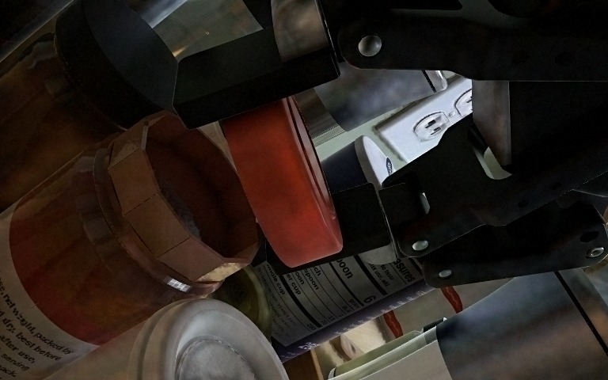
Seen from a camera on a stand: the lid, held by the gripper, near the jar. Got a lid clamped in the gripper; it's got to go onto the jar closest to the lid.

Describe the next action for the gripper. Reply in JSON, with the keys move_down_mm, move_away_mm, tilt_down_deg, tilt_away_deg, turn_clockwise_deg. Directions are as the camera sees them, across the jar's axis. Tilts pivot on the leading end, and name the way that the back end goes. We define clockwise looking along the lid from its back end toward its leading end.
{"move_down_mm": -4.6, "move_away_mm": -2.3, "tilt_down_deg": -12, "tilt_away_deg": -9, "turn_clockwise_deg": 0}
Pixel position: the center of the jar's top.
x=207, y=185
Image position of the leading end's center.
x=260, y=171
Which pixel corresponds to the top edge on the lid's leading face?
x=222, y=75
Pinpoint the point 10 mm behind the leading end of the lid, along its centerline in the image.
x=293, y=159
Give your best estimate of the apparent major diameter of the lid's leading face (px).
205
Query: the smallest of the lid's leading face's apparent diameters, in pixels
37
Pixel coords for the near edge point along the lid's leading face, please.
x=243, y=190
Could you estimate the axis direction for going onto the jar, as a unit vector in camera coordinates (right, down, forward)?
[-0.82, 0.50, 0.28]
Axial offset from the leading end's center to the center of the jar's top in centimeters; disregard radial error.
1.42 cm
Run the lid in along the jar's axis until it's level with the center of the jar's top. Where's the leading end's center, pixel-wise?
x=220, y=197
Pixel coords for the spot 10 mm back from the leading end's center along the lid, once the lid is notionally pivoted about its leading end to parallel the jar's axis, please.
x=289, y=152
